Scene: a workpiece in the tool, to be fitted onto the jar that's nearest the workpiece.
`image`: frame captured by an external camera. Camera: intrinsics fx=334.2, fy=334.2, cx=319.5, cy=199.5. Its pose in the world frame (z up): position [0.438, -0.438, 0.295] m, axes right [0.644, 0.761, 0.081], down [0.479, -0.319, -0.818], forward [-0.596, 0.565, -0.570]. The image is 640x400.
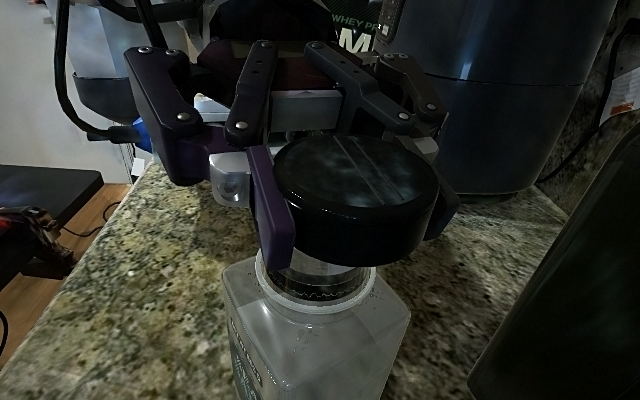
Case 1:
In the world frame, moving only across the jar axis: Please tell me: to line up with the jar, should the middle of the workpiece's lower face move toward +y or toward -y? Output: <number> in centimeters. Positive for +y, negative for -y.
0.3
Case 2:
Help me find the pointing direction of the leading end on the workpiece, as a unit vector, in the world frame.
[0.00, 0.00, -1.00]
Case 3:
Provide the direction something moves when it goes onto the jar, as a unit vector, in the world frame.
[0.00, 0.00, -1.00]
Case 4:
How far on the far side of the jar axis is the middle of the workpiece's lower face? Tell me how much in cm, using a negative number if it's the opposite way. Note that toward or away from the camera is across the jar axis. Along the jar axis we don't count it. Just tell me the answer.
-1.4
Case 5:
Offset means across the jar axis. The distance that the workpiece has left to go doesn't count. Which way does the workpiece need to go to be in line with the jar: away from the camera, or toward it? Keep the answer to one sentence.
It needs to go away from the camera.
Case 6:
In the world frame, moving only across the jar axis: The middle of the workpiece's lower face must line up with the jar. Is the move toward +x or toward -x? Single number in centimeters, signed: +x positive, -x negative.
-1.7
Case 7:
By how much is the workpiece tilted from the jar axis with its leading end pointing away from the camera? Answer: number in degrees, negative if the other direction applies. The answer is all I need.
-0.2
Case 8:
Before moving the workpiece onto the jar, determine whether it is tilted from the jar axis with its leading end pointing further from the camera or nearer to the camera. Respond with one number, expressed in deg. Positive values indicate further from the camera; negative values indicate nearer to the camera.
-0.2
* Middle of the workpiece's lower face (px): (347, 212)
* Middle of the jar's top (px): (318, 235)
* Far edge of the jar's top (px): (324, 203)
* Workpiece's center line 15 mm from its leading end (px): (353, 177)
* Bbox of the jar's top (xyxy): [262, 203, 374, 278]
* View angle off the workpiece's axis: 53.9°
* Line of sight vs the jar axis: 49.1°
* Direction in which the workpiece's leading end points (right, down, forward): [-0.08, 0.82, 0.57]
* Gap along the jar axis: 2.5 cm
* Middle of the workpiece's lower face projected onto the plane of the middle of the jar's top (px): (340, 261)
